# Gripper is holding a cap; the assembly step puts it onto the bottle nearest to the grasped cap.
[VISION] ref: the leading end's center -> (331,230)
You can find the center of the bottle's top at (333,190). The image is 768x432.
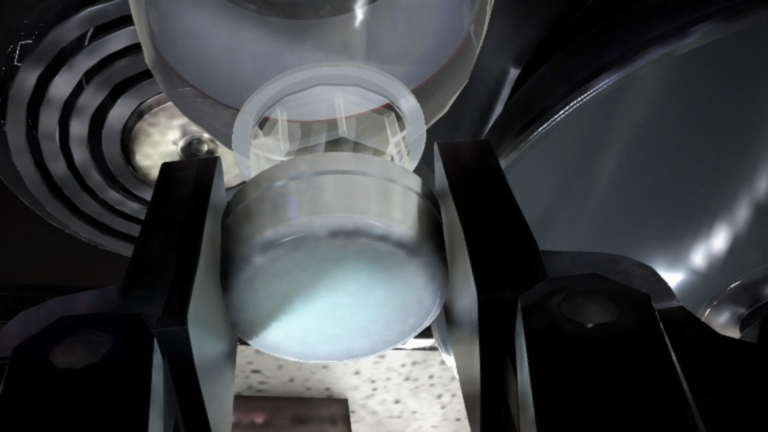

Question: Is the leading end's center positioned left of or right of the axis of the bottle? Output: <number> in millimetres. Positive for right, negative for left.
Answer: -1.0

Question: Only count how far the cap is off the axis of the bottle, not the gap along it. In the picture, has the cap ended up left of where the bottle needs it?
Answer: Yes

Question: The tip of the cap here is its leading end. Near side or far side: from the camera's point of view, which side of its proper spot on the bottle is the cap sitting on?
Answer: Near side

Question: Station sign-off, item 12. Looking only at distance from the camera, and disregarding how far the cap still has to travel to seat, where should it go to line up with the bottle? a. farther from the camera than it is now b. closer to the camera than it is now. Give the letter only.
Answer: a
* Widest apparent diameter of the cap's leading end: 223 px
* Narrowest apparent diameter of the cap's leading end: 146 px
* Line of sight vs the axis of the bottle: 46 degrees
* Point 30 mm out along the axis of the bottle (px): (356,370)
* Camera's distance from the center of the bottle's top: 12.4 cm
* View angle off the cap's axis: 49 degrees
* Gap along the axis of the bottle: 12.4 mm
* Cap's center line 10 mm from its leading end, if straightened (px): (338,292)
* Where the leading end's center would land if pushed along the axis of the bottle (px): (323,163)
